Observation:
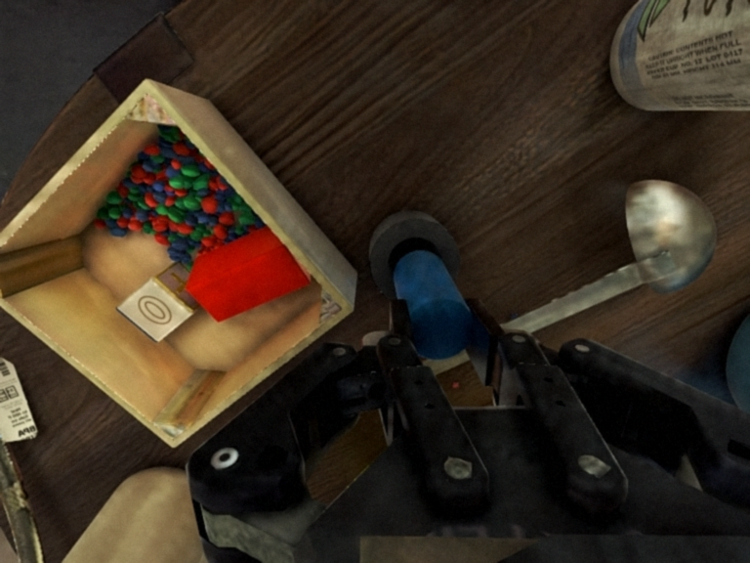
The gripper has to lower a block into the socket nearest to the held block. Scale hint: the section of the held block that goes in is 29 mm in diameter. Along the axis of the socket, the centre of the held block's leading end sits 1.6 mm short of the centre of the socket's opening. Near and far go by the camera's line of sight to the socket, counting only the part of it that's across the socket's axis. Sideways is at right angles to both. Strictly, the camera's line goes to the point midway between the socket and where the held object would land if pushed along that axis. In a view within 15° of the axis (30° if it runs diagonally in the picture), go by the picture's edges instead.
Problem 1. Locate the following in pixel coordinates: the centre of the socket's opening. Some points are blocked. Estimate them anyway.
[414, 264]
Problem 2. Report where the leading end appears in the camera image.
[419, 274]
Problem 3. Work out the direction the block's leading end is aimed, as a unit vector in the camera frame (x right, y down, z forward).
[-0.03, -0.40, 0.92]
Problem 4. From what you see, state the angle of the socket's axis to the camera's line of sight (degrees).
17 deg
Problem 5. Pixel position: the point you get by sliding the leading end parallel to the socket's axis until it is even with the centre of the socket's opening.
[418, 273]
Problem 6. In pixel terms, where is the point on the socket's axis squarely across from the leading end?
[415, 265]
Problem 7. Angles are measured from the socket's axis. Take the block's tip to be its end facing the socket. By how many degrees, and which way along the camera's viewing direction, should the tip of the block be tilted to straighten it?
5° away from the camera
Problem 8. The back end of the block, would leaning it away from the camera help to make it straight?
No
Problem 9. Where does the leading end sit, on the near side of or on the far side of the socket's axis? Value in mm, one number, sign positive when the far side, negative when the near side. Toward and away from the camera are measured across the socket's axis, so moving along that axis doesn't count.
6
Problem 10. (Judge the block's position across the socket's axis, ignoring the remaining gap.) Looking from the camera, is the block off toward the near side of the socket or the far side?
Far side
